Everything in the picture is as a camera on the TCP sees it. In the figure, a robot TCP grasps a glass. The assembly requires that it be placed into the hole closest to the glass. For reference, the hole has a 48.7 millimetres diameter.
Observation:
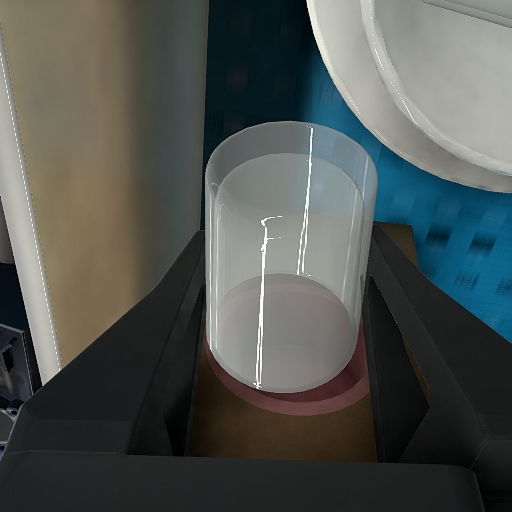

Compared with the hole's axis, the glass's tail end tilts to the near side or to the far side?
near side
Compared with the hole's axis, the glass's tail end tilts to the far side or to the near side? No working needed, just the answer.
near side
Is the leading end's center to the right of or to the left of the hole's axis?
left
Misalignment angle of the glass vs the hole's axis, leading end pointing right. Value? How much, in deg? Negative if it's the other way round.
0
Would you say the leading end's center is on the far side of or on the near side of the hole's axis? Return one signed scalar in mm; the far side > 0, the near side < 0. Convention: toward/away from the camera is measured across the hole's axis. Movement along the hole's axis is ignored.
0.2
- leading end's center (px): (281, 326)
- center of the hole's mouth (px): (295, 340)
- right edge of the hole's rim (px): (371, 348)
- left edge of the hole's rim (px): (220, 332)
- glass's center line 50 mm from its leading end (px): (289, 206)
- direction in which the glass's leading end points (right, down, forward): [0.00, 0.69, 0.72]
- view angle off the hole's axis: 45°
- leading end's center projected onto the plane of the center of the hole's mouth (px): (280, 338)
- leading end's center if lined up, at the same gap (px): (296, 328)
